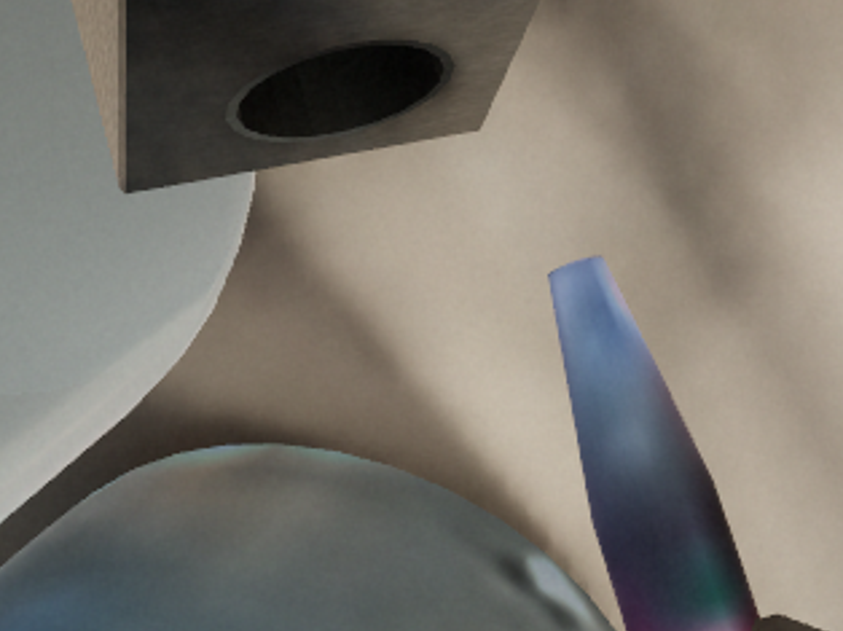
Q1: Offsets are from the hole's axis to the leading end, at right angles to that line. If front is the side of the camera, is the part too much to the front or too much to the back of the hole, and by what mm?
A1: Too much to the back, 11.6 mm.
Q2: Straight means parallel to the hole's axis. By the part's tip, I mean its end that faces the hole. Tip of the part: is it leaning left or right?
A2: Left.
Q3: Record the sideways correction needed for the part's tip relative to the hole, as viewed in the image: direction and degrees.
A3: Right, 2°
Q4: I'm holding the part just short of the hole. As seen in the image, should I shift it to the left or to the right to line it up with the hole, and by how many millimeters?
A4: To the left, 12.7 mm
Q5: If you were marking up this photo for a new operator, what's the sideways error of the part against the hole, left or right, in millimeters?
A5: Right, 12.7 mm
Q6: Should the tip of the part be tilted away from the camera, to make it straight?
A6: Yes
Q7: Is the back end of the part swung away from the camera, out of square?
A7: Yes
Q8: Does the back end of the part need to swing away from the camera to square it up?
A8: No
